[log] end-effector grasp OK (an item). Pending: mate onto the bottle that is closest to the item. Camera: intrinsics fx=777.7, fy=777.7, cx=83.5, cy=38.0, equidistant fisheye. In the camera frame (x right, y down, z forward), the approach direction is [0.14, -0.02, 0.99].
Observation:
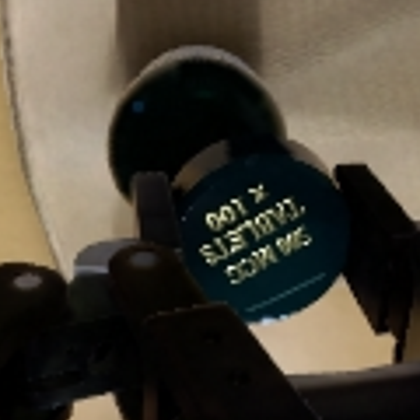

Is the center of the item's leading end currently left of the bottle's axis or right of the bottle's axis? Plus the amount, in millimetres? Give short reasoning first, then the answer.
Leading end at [251, 217], bottle at [197, 164]
Gap along the axis ≈ 16.6 mm
Pushed straight on, it lands at [246, 200]
Its miss has a component of 50.2 px right
Scale that way ≈ 4.15 px/mm
Offset = 50.2 / 4.15 = 12.1 mm
Answer: 12.1 mm right

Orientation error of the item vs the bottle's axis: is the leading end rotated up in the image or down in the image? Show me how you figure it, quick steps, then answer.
Leading end at [251, 217]
10 mm back along its center line: [258, 238]
If it were straight, that would be at [254, 228]
The difference has a component of 9.5 px down in the image
At about 4.61 px/mm, that's 9.5 / 4.61 = 2.1 mm
Its rear end leans asin(2.1 / 10) = 12° that way, so its leading end points up in the image
Answer: up

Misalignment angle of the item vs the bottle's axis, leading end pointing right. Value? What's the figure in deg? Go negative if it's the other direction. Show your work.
Leading end at [251, 217]
10 mm back along its center line: [258, 238]
If it were straight, that would be at [254, 228]
The difference has a component of 4.1 px right
At about 4.77 px/mm, that's 4.1 / 4.77 = 0.9 mm
Its rear end leans asin(0.9 / 10) = 5° that way, so its leading end points left
Answer: -5

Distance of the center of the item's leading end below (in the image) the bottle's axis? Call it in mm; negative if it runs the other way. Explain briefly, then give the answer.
Leading end at [251, 217], bottle at [197, 164]
Gap along the axis ≈ 16.6 mm
Pushed straight on, it lands at [246, 200]
Its miss has a component of 35.6 px down in the image
Scale that way ≈ 4.07 px/mm
Offset = 35.6 / 4.07 = 8.7 mm
Answer: +8.7

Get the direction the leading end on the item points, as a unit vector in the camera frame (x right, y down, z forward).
[0.05, -0.22, 0.97]

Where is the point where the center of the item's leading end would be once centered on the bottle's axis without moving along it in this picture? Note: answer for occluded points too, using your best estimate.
[197, 178]
